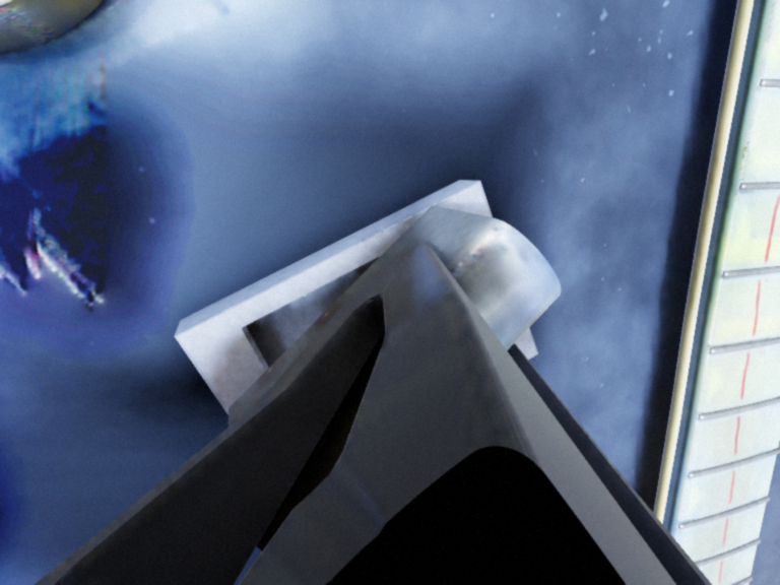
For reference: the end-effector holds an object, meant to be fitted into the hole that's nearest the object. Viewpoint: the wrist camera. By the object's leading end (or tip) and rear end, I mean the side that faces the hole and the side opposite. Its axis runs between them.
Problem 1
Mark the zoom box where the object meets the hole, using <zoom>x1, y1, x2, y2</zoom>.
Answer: <zoom>50, 90, 510, 550</zoom>
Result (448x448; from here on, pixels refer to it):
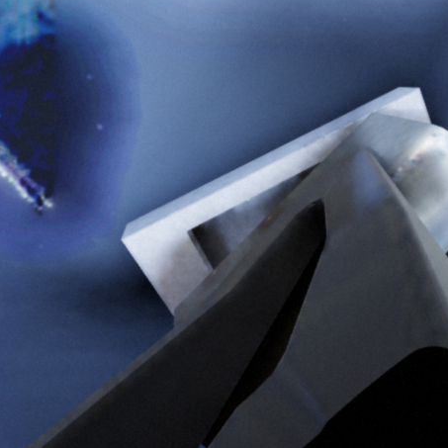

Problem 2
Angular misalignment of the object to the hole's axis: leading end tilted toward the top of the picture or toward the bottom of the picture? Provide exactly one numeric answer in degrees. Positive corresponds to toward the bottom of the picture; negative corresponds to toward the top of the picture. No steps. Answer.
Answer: -1

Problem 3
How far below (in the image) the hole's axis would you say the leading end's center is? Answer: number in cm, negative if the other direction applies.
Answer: -0.14

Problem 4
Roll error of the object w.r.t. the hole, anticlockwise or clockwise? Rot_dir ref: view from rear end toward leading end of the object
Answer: anticlockwise

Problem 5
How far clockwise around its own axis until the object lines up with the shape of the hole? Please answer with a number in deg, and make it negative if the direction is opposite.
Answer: 18
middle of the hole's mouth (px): (303,209)
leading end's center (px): (301,236)
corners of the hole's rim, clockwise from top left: (183,232), (383,129), (406,189), (220,291)
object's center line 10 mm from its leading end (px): (313,252)
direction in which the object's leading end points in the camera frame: [-0.31, -0.26, 0.92]
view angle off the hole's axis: 22 degrees
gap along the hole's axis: 2.64 cm
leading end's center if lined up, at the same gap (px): (330,239)
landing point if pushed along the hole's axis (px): (279,207)
